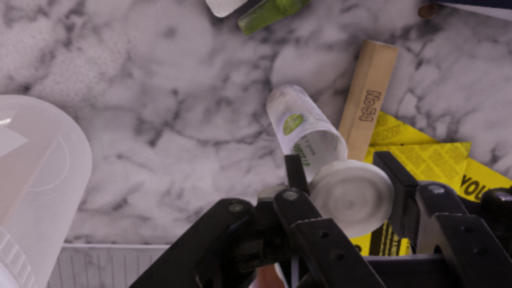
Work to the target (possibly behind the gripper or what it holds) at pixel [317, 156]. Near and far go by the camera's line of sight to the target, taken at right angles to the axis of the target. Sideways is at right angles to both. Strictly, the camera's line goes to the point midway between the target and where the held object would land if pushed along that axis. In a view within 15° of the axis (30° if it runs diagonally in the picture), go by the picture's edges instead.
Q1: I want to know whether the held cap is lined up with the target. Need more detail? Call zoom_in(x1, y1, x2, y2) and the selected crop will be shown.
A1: zoom_in(240, 90, 370, 220)
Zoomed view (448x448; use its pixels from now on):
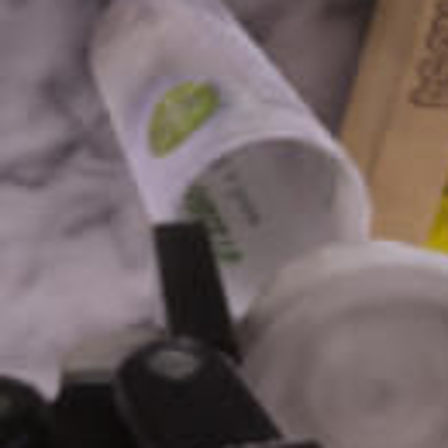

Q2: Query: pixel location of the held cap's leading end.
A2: [356, 339]

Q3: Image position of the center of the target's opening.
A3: [268, 228]

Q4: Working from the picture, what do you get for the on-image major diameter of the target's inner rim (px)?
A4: 198 px

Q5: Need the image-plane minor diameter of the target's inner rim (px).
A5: 169 px

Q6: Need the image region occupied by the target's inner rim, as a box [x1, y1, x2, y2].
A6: [171, 137, 363, 313]

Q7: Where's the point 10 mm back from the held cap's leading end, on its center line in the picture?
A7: [375, 389]

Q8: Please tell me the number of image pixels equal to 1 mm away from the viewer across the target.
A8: 6.1

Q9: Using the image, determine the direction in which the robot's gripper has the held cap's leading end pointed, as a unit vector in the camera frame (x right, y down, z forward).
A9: [-0.01, -0.45, 0.89]

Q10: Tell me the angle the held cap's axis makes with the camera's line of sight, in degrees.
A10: 36 degrees

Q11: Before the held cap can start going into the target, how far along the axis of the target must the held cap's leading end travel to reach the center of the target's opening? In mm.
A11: 32.5 mm

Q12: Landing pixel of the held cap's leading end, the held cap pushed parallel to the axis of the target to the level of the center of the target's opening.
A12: [283, 221]

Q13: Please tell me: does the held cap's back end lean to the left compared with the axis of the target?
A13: yes

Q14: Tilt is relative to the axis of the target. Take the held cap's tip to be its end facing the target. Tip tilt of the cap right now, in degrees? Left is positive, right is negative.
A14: -6°

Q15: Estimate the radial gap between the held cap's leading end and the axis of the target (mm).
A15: 2.4 mm
